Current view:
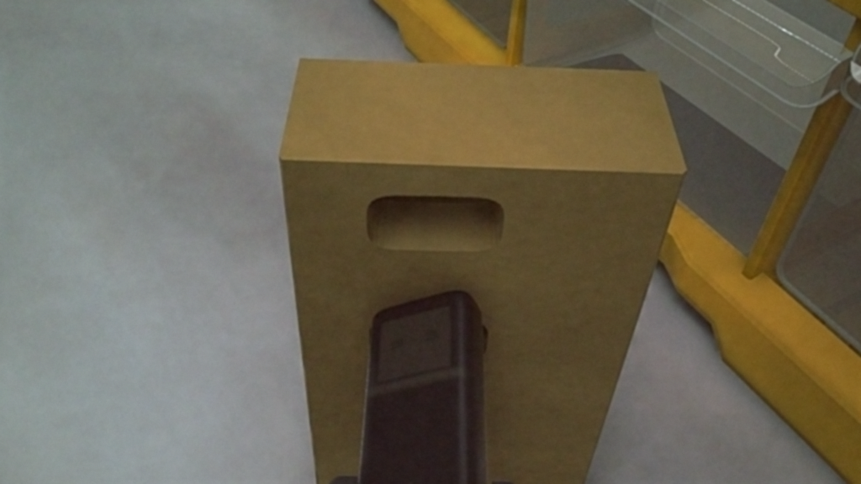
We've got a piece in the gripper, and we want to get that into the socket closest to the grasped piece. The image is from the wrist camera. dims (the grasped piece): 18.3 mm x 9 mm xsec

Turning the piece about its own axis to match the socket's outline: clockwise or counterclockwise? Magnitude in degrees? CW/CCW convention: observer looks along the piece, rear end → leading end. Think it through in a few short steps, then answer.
Across its leading end, its midline runs from [377, 324] to [477, 298]
Matched to the socket, that would run from [372, 309] to [481, 313]
So it's rolled about 24° counterclockwise
Final answer: clockwise, 24°
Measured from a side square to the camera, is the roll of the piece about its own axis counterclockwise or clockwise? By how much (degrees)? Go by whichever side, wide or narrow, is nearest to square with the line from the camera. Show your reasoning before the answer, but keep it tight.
Across its leading end, its midline runs from [377, 324] to [477, 298]
Square to the camera, that would run from [372, 310] to [481, 313]
So it's rolled about 23° counterclockwise
Final answer: counterclockwise, 23°
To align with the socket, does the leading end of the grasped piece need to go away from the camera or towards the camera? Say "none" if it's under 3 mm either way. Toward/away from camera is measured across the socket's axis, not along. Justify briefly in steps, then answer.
Leading end at [426, 311], socket at [428, 340]
Gap along the axis ≈ 1.3 mm
Pushed straight in, it lands at [426, 305]
Its miss has a component of 34.5 px towards the camera
Scale that way ≈ 3.7 px/mm
Offset = 34.5 / 3.7 = 9.3 mm
Final answer: away
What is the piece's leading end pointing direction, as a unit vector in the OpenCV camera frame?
[0.02, -0.72, 0.70]
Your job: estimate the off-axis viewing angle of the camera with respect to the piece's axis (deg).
50°
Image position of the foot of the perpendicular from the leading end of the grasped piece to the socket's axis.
[428, 346]
